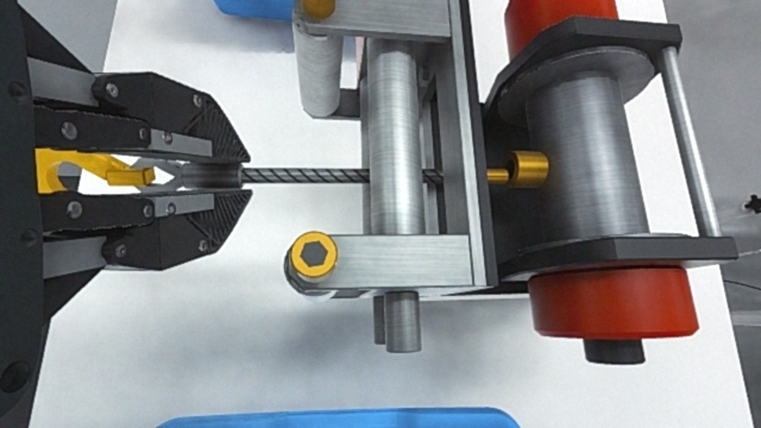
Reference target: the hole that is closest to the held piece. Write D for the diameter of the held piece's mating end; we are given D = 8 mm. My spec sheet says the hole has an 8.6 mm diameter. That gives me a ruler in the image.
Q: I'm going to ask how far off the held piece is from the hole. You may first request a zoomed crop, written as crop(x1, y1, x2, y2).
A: crop(450, 120, 570, 240)
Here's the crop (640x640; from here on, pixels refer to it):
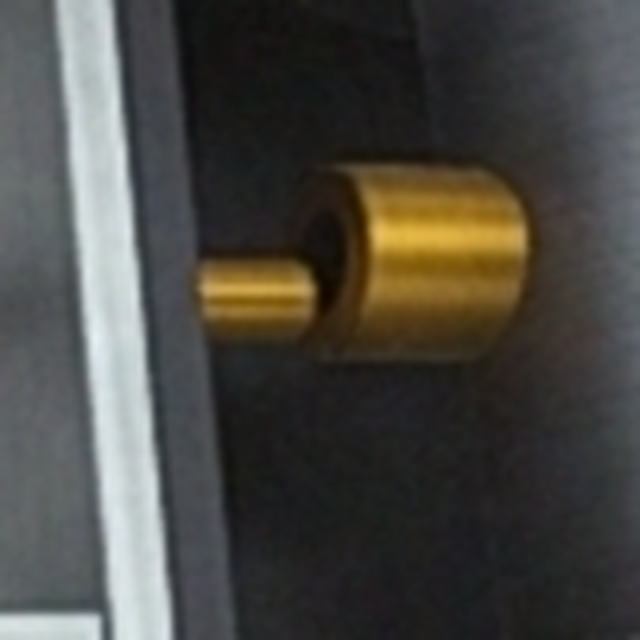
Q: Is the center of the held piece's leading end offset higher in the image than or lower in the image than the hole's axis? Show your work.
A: Leading end at [301, 300], hole at [324, 262]
Gap along the axis ≈ 2.3 mm
Pushed straight in, it lands at [321, 300]
Its miss has a component of 38.2 px toward the bottom of the picture
Scale that way ≈ 9.67 px/mm
Offset = 38.2 / 9.67 = 4.0 mm
Final answer: lower
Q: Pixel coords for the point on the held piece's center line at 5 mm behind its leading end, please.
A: [255, 300]
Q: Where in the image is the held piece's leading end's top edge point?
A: [302, 261]
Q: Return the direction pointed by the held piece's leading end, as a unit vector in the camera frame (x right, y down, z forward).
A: [0.99, -0.01, 0.15]
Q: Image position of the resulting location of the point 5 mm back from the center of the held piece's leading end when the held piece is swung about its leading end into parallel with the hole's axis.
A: [255, 299]
